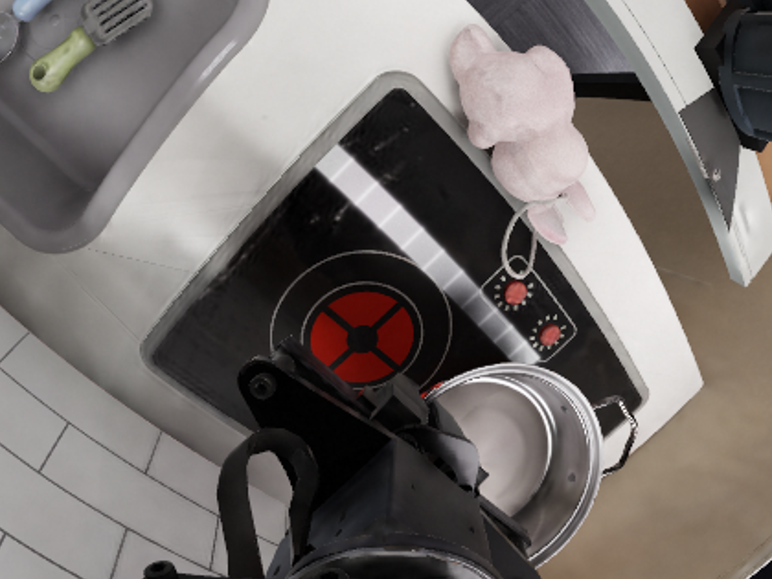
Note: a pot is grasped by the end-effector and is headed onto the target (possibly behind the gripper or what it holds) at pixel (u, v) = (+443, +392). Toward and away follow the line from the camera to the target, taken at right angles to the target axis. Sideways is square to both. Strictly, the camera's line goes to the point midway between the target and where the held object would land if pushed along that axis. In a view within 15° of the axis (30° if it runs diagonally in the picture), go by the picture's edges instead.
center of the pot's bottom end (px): (473, 462)
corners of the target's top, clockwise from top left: (400, 79), (644, 400), (453, 545), (146, 360)
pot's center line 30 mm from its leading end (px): (497, 490)
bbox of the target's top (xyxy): [146, 79, 644, 545]
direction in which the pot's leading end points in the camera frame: [-0.04, -0.02, 1.00]
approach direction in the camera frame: [-0.07, -0.42, 0.90]
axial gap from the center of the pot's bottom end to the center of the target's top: 5.45 cm
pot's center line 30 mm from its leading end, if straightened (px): (494, 514)
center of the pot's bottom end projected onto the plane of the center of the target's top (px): (443, 391)
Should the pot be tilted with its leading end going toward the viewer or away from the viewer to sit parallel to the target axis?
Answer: toward
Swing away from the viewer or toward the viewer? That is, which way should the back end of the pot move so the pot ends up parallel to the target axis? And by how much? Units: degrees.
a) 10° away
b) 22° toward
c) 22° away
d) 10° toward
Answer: c
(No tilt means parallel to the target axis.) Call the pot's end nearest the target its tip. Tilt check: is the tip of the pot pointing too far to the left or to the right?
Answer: left
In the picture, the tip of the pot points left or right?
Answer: left
